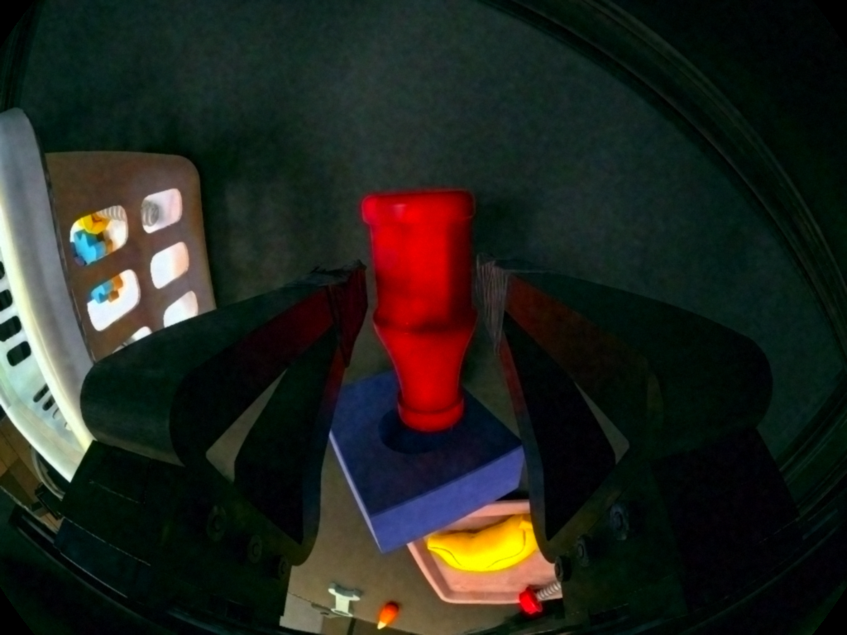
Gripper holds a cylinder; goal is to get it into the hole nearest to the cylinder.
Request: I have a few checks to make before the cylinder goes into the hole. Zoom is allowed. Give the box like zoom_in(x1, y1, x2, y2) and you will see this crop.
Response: zoom_in(240, 120, 610, 490)
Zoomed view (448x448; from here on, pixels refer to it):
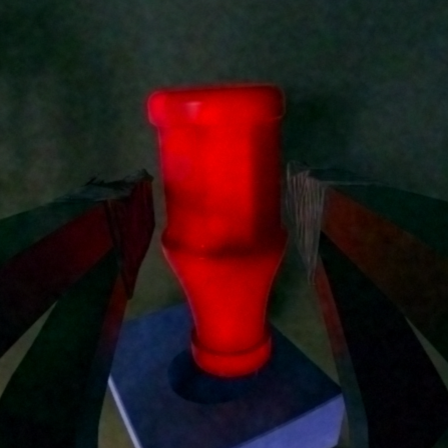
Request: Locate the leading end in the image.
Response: (231, 353)
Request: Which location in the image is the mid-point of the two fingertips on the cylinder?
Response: (221, 180)
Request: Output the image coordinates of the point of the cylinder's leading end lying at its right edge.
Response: (270, 349)
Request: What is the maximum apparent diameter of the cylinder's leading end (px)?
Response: 77 px
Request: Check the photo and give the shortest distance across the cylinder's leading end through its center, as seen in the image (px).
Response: 48 px
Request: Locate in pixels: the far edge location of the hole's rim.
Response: (210, 342)
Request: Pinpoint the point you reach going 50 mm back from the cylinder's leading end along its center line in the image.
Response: (221, 190)
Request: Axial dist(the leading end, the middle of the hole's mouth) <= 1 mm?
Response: No
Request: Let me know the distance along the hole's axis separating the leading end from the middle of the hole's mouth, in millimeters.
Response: 6.9 mm
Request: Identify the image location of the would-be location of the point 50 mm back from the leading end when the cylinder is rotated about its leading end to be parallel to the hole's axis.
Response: (220, 193)
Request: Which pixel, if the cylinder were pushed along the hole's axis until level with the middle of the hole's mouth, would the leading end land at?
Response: (233, 369)
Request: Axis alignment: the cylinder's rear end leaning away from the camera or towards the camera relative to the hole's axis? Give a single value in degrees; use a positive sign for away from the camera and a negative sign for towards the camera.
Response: 2.7
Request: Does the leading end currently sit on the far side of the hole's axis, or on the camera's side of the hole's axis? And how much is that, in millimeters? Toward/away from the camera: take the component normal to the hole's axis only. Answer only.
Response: Camera's side, 0.4 mm
